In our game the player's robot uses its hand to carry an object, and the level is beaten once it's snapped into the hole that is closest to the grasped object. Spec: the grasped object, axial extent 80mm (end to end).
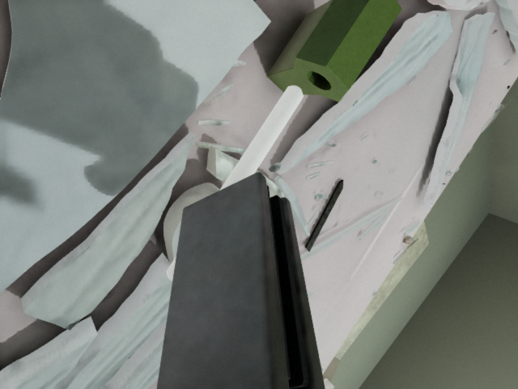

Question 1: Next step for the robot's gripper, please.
Swing the object's back end 10° to the far side, pivoting on its leading end. Shift the object 4.9 mm right. Then push it straight in.
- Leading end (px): (297, 89)
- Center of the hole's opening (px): (318, 81)
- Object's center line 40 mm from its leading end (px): (239, 178)
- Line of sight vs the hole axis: 67°
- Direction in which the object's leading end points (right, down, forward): [0.53, -0.83, 0.18]
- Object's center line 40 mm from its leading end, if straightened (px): (237, 179)
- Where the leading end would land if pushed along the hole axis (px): (307, 73)
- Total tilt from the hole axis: 10°
